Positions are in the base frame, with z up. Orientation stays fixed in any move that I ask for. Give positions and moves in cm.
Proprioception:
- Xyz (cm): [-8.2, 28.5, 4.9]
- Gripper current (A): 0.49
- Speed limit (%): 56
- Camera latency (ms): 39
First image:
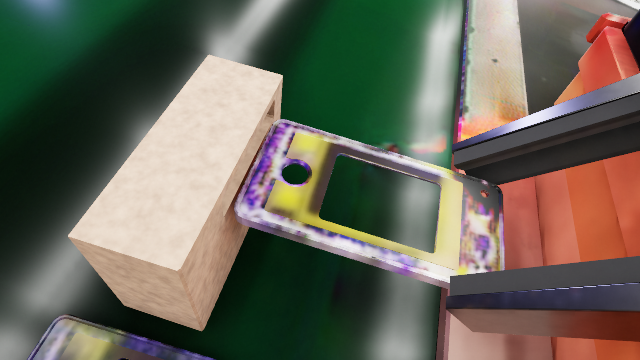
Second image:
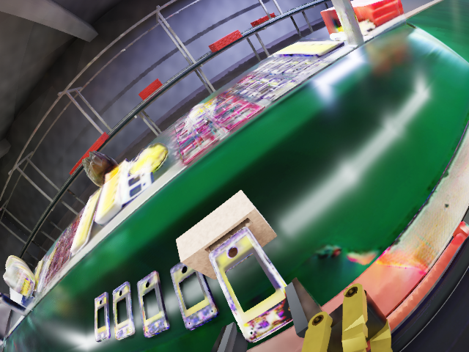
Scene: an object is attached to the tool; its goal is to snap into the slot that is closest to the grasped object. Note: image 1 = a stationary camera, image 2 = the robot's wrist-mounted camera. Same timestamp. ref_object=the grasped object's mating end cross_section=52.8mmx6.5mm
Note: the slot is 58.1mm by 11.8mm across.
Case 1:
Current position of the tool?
[-8.2, 28.5, 4.9]

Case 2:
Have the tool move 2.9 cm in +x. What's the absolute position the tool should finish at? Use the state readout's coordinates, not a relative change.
[-5.3, 28.5, 4.9]
